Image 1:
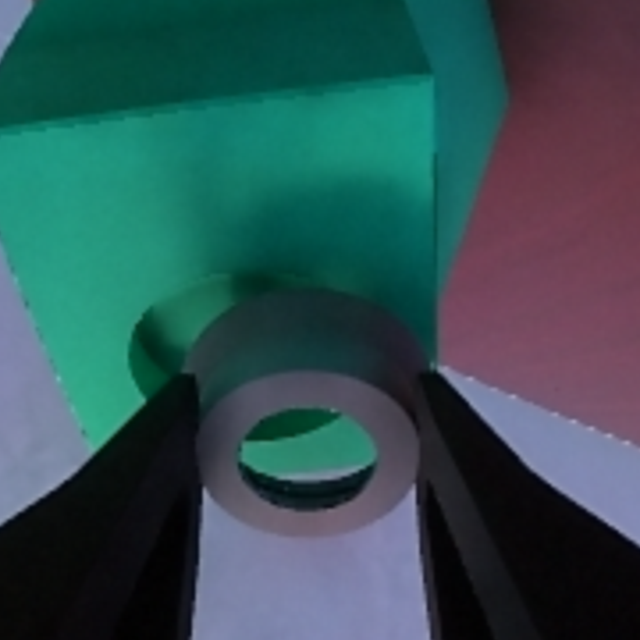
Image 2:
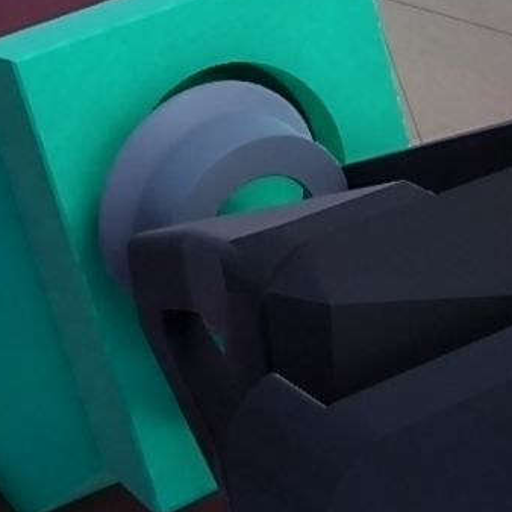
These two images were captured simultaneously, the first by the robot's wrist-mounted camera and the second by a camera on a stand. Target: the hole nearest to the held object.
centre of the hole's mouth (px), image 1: (253, 365)
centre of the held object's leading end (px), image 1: (307, 395)
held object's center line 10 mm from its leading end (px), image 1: (307, 438)
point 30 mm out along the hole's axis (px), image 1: (257, 530)
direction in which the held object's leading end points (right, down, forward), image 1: [-0.03, -0.38, 0.92]
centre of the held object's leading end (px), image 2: (210, 201)
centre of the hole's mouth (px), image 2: (239, 185)
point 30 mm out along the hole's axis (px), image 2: (334, 216)
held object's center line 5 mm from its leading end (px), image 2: (227, 212)
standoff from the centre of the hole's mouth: 6.3 mm
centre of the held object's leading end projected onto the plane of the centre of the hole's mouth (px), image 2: (193, 195)
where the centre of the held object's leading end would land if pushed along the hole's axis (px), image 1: (305, 365)
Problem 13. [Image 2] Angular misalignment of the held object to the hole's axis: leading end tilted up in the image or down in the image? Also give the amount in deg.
9° up
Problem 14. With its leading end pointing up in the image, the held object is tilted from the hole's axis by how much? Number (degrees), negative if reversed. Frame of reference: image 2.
9
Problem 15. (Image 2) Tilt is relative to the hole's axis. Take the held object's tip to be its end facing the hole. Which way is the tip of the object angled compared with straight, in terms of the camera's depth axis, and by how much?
Toward the camera, 10°
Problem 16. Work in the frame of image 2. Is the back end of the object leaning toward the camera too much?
No
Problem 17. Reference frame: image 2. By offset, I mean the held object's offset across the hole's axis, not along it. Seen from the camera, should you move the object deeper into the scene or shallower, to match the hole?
Deeper
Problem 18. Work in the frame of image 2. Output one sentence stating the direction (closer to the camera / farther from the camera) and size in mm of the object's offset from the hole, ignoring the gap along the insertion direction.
The object is 7.0 mm closer to the camera.
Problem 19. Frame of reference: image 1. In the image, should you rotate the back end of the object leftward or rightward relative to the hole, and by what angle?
Rightward, 3°
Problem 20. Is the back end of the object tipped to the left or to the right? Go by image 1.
left
